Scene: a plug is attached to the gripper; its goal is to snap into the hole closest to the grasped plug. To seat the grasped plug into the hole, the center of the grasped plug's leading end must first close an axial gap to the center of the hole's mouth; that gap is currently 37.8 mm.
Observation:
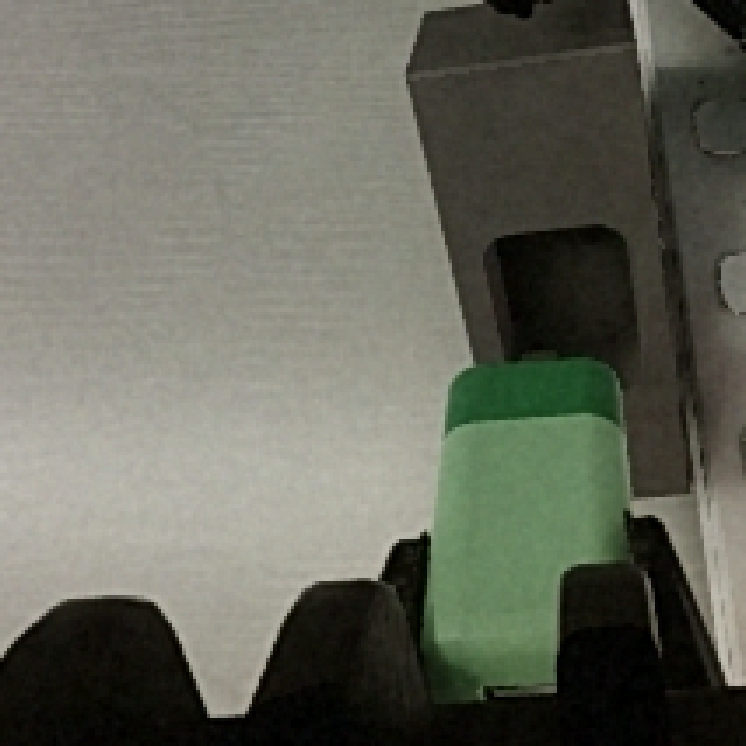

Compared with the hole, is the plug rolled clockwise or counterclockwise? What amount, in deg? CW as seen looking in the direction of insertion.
clockwise, 3°
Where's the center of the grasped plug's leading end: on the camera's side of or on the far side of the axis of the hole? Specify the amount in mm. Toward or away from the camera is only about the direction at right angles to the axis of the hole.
camera's side, 15.7 mm
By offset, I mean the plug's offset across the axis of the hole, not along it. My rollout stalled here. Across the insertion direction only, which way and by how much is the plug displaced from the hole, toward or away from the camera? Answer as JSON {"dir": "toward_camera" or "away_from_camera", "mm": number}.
{"dir": "toward_camera", "mm": 15.7}
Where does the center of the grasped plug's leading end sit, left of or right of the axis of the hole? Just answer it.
left
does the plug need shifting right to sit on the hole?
yes
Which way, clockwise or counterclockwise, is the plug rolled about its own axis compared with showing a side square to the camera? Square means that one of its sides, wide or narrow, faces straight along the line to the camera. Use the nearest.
counterclockwise
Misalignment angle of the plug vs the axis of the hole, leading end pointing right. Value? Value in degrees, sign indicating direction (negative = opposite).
-1
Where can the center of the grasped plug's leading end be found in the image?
(543, 382)
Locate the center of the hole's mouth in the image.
(565, 316)
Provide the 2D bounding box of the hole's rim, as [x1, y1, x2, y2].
[478, 221, 646, 401]
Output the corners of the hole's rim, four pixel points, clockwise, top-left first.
(478, 238), (623, 221), (646, 388), (513, 401)
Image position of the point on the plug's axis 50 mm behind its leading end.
(545, 653)
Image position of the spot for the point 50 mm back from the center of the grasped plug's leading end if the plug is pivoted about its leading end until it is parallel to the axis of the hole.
(539, 651)
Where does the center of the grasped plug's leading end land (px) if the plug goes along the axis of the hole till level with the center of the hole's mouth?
(544, 255)
